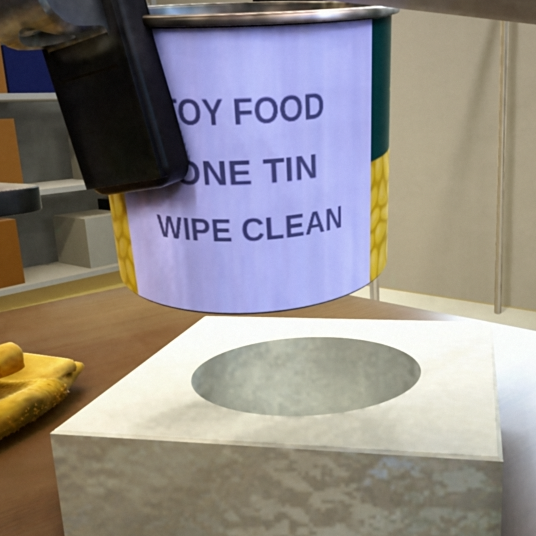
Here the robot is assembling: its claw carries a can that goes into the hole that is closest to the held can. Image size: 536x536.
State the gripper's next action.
Tilt the can's tail end 10 degrees to the far side, pivoting on its lower end. Shift the can 11.7 mm right and 20.0 mm to the far side. Then push it straight in.

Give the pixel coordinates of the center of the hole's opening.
[306, 370]

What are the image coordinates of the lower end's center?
[255, 259]

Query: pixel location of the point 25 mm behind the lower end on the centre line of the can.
[248, 155]

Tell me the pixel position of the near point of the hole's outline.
[312, 415]

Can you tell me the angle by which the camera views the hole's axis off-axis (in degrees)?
70

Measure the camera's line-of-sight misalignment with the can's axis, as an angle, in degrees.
69

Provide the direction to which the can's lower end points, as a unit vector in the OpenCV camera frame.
[0.02, 0.91, 0.42]

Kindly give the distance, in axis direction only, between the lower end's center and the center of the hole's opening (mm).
36.0

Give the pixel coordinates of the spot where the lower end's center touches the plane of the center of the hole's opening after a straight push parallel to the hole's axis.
[263, 399]

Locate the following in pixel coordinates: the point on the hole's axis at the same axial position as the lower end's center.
[300, 243]
